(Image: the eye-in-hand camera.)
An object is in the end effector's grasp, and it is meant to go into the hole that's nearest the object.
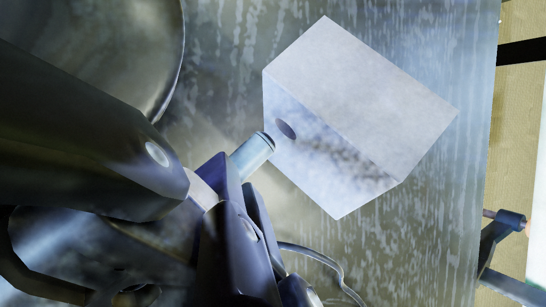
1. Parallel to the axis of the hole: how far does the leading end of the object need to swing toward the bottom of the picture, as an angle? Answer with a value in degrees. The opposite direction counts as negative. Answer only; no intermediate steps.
-1
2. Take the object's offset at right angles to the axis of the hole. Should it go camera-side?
No.
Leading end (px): [269, 137]
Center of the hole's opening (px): [285, 129]
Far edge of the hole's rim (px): [282, 132]
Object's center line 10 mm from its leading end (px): [247, 158]
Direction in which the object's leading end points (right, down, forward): [0.71, -0.67, 0.21]
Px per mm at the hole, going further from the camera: 1.0
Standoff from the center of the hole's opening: 7.5 mm
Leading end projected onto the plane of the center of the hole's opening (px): [285, 122]
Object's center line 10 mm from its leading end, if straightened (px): [248, 158]
